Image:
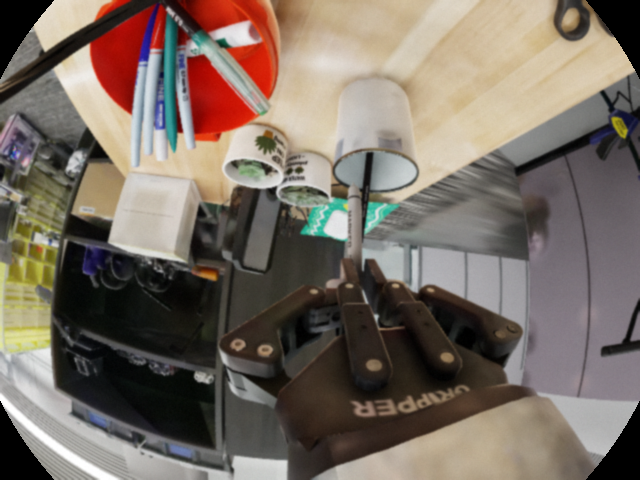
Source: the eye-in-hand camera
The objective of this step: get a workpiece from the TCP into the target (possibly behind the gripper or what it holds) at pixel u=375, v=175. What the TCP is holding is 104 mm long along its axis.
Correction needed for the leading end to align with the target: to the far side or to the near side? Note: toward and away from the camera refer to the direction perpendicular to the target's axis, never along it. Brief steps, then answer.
Leading end at (353, 182), target at (375, 175)
Gap along the axis ≈ 9.2 mm
Pushed straight in, it lands at (353, 172)
Its miss has a component of 2.4 px to the near side
Scale that way ≈ 0.59 px/mm
Offset = 2.4 / 0.59 = 4.1 mm
Final answer: Far side

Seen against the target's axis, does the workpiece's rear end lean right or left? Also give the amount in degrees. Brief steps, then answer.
Leading end at (353, 182)
50 mm back along its center line: (355, 237)
If it were straight, that would be at (350, 240)
The difference has a component of 4.9 px right
At about 1.34 px/mm, that's 4.9 / 1.34 = 3.7 mm
Its rear end leans asin(3.7 / 50) = 4° that way, so its leading end points left
Final answer: Right, 4°

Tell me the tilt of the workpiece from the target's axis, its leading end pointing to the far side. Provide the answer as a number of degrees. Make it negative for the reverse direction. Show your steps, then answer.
If it were straight, the workpiece would be seen about 62° from end-on
It's seen about 53° from end-on
Its rear end leans 62 - 53 = 9° to the near side, so its leading end points to the far side
Final answer: 9

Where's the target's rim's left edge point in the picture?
(334, 174)

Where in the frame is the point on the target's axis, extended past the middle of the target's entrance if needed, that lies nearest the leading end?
(375, 184)
